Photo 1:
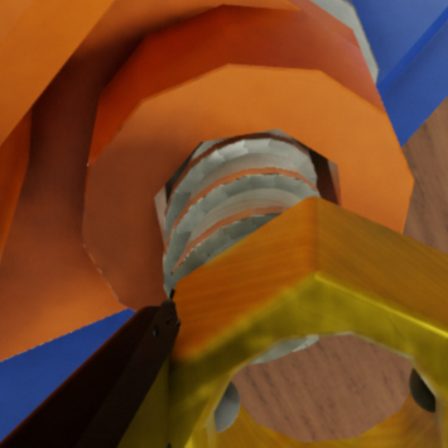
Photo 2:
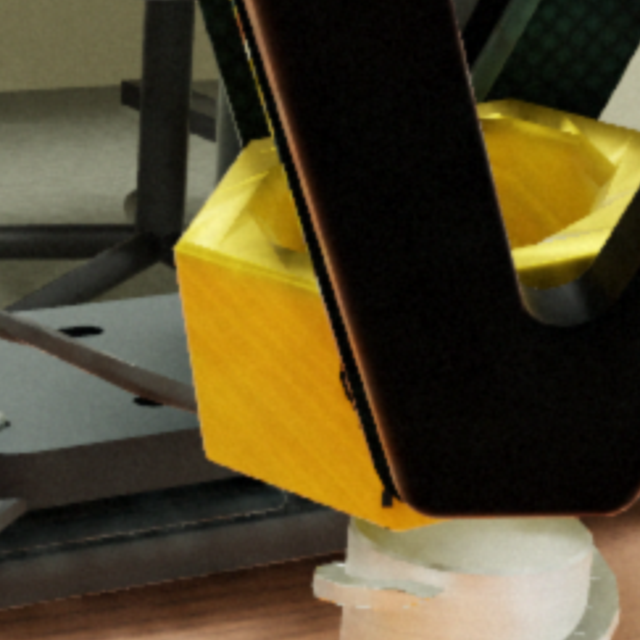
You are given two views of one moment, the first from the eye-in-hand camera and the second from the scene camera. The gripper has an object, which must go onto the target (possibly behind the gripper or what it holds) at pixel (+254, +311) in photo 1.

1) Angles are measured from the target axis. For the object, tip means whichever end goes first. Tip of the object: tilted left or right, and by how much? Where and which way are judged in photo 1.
Right by 6°
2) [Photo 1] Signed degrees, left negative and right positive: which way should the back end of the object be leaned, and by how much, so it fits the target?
+6°
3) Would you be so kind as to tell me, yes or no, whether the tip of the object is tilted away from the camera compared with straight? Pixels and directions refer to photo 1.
Yes
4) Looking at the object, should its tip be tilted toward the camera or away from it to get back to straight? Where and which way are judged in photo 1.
toward
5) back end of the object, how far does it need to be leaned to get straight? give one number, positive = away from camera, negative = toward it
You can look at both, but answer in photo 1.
+12°
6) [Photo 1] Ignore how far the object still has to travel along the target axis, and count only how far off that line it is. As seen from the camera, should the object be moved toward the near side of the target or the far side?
near
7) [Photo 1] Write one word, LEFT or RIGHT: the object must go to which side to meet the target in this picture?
LEFT
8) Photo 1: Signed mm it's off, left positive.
-7 mm
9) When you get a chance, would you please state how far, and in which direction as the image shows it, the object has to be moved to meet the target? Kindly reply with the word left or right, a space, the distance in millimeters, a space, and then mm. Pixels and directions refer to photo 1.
left 7 mm
